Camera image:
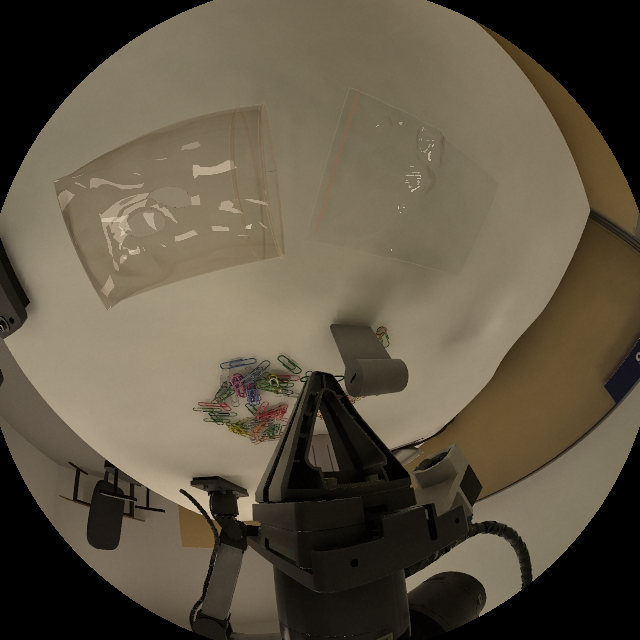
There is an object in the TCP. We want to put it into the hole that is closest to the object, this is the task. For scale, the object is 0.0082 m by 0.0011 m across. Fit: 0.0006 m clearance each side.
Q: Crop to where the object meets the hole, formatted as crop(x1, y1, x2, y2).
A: crop(290, 320, 390, 420)
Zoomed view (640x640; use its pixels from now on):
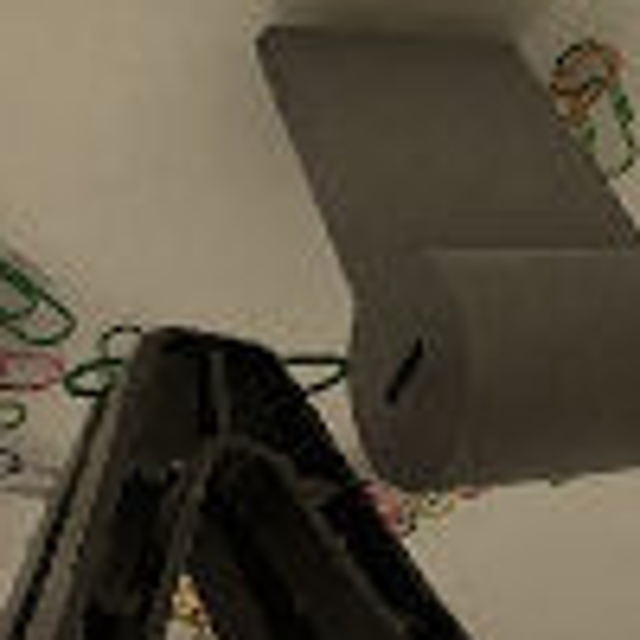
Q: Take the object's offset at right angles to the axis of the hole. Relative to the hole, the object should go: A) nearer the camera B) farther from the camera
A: A
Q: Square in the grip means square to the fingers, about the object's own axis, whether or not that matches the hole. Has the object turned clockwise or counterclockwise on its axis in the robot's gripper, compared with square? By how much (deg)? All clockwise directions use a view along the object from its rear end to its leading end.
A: Can't tell exactly from this view: somewhere between 8 degrees clockwise and 27 degrees counterclockwise. I'd look again from closer, or from another side.
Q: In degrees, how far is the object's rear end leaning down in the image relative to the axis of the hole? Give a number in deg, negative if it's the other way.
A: -1
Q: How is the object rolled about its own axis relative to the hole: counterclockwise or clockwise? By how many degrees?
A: Unclear from this view: somewhere between 24 degrees clockwise and 12 degrees counterclockwise. I'd look again from closer, or from another side.
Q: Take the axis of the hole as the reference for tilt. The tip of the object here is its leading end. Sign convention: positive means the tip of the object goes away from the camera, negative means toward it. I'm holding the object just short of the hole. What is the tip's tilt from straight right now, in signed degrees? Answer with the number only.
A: 8
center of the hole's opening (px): (404,374)
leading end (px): (343,375)
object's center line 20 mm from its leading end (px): (171,379)
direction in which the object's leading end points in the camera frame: [0.86, 0.11, 0.50]
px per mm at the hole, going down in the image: 10.1
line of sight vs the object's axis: 54 degrees
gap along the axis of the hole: 3.1 mm
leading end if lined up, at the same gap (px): (377,375)
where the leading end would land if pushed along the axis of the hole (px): (370,374)
